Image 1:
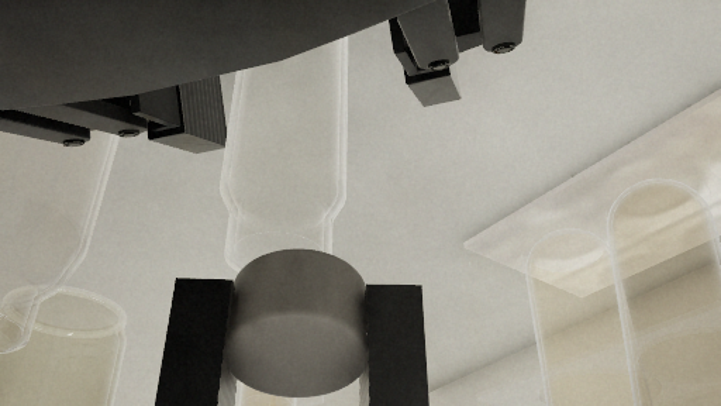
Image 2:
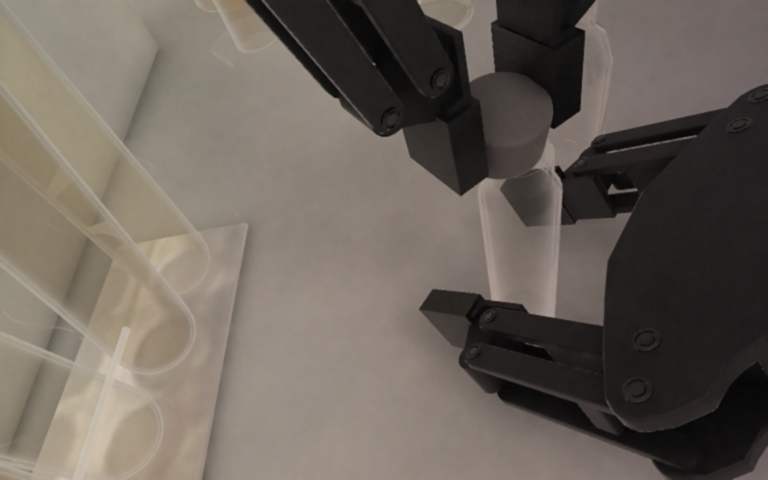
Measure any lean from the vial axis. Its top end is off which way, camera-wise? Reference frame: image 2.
Toward the camera.
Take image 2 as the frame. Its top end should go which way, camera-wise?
Away from the camera.
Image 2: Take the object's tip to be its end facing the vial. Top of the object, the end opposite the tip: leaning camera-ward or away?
Camera-ward
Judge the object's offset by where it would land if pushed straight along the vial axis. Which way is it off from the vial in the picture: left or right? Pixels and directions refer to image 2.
Left
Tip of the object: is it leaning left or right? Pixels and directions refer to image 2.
Left.
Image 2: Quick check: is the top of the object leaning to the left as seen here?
No.
